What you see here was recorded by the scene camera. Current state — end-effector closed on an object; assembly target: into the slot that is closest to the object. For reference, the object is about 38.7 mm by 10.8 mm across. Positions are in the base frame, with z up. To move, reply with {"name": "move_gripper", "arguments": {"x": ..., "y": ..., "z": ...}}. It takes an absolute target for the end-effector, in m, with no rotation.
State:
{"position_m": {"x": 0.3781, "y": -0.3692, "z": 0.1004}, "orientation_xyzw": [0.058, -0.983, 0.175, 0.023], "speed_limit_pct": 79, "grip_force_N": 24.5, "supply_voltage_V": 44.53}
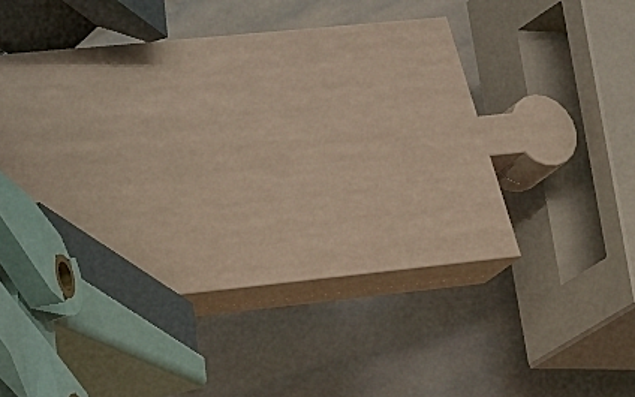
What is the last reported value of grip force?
24.5 N
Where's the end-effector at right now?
{"x": 0.3781, "y": -0.3692, "z": 0.1004}
